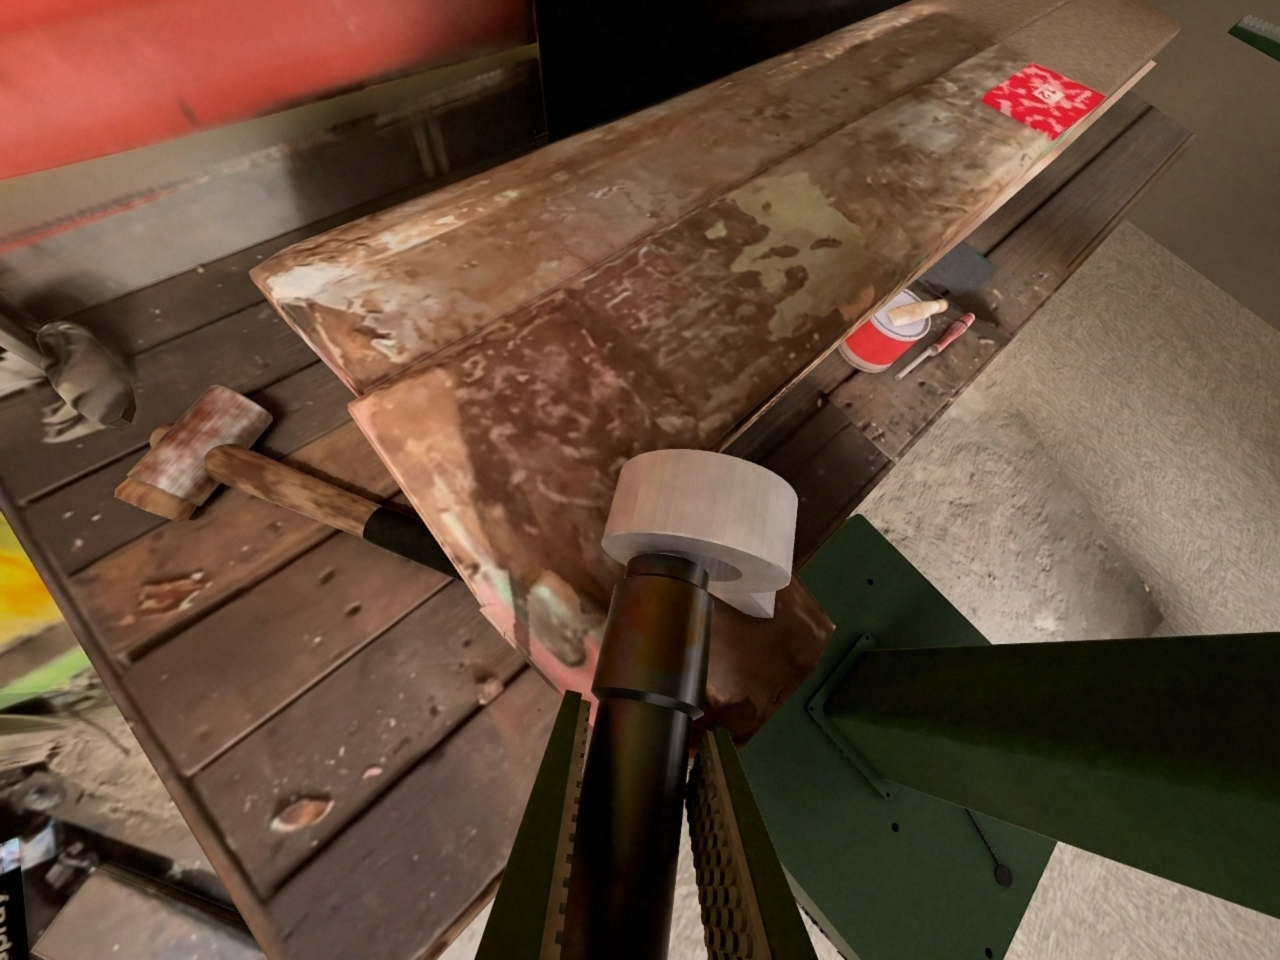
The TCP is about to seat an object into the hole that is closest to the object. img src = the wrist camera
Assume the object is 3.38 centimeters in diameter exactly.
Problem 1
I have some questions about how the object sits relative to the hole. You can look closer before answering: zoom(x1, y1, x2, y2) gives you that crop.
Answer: zoom(190, 290, 860, 960)
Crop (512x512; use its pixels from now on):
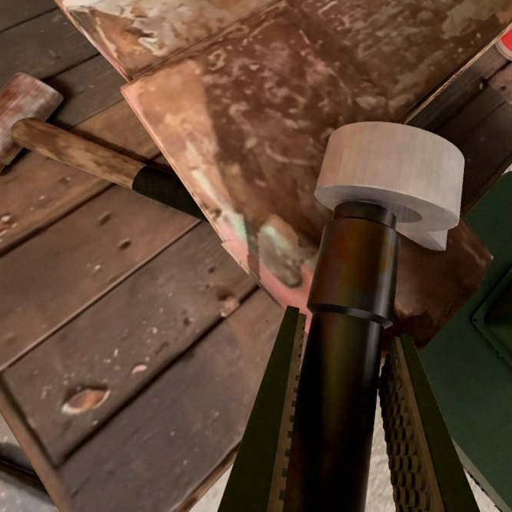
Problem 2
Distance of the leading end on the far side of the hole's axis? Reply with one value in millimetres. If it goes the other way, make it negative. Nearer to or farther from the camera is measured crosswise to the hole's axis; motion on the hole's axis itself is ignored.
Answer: -0.4
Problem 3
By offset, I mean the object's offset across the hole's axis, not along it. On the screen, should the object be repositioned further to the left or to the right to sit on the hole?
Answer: It should be repositioned further to the right.
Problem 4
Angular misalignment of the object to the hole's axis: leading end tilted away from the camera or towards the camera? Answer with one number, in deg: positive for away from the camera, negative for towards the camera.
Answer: 11
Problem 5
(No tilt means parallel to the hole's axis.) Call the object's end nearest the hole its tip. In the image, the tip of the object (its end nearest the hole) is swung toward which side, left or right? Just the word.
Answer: left
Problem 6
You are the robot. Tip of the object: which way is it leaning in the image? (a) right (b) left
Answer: b
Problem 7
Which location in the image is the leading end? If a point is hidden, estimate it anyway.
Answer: (365, 212)
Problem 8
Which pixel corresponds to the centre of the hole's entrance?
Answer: (383, 211)
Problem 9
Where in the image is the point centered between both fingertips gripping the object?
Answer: (341, 352)
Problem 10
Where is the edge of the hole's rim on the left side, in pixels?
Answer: (346, 203)
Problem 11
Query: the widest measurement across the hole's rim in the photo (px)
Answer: 77 px
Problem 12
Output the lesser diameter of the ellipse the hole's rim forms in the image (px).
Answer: 19 px
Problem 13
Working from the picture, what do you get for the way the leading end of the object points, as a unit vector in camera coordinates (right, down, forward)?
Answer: [0.18, -0.80, 0.57]
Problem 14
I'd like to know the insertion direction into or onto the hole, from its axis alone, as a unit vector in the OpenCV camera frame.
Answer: [0.22, -0.89, 0.40]
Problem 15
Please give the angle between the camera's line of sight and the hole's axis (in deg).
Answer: 76°
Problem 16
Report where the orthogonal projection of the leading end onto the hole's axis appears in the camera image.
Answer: (382, 216)
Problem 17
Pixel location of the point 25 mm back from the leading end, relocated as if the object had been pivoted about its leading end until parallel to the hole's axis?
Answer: (354, 268)
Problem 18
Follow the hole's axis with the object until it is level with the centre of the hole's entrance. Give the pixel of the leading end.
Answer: (366, 207)
